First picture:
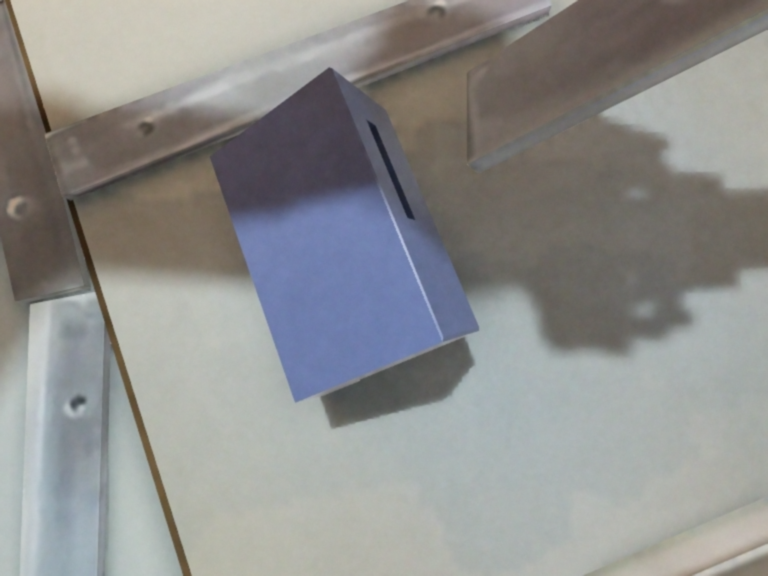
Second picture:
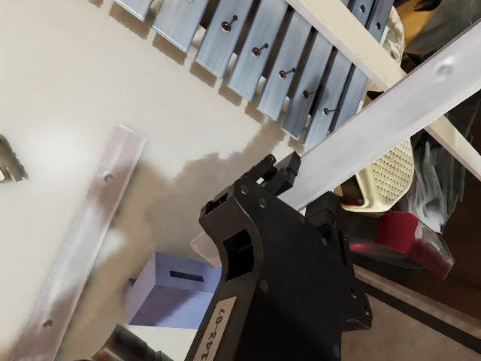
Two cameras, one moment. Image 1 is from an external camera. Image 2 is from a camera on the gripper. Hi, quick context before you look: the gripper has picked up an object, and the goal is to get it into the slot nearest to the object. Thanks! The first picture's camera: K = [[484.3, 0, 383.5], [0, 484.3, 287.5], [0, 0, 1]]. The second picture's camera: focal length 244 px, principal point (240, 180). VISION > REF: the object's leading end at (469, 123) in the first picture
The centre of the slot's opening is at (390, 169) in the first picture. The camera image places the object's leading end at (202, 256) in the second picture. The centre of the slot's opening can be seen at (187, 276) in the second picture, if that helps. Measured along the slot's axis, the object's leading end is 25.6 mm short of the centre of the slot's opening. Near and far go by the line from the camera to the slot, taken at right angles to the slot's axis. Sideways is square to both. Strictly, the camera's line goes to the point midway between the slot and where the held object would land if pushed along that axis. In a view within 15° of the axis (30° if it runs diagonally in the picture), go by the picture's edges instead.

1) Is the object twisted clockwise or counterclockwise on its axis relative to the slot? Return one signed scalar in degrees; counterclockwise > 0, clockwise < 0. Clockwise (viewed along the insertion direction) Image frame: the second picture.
-24

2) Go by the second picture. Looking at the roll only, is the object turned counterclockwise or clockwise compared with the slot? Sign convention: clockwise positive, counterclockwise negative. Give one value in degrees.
24

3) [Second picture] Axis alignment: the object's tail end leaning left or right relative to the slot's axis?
right

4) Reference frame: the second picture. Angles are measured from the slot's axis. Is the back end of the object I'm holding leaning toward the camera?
Yes.

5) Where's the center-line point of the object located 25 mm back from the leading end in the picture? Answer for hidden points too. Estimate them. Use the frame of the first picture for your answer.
(558, 73)

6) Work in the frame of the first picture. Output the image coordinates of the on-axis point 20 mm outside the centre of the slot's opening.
(451, 133)

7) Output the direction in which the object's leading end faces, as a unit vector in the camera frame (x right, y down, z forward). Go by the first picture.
[-0.73, 0.26, 0.63]

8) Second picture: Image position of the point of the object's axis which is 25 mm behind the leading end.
(222, 241)

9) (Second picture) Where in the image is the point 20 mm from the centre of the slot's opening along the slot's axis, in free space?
(198, 260)

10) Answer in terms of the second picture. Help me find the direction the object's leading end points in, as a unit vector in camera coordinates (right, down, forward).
[-0.70, 0.58, 0.41]

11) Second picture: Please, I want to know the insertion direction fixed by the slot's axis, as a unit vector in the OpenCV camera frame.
[-0.54, 0.79, 0.28]

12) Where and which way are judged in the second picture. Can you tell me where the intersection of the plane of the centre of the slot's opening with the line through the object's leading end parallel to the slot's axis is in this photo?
(187, 276)

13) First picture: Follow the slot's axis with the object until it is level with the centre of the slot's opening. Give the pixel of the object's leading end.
(390, 170)
